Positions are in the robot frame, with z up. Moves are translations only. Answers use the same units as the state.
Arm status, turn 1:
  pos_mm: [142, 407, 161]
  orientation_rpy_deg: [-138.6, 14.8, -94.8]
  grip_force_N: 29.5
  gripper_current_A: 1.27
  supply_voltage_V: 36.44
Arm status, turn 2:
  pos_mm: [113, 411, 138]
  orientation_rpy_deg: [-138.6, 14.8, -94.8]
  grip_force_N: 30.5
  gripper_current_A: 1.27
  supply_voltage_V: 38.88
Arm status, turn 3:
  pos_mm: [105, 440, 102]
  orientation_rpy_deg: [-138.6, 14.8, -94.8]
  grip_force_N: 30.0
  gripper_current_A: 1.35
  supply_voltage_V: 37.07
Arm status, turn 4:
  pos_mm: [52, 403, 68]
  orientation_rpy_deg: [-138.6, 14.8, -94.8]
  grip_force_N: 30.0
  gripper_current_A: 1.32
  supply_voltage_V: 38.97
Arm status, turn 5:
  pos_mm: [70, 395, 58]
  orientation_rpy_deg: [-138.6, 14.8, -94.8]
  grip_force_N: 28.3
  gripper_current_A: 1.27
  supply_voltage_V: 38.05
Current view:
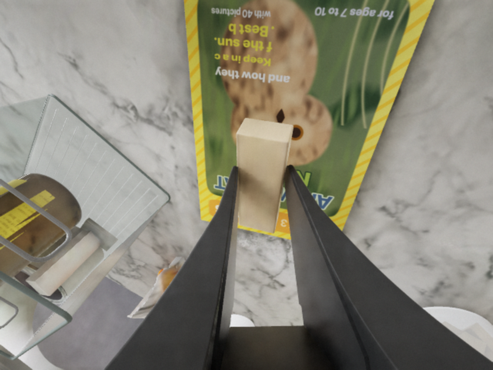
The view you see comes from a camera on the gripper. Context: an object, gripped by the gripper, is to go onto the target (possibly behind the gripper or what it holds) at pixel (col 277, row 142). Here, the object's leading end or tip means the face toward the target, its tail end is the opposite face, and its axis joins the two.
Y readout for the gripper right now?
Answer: 395
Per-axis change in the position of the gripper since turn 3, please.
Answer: [-35, -45, -44]
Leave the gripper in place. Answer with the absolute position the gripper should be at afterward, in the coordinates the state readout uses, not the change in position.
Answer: [70, 395, 58]
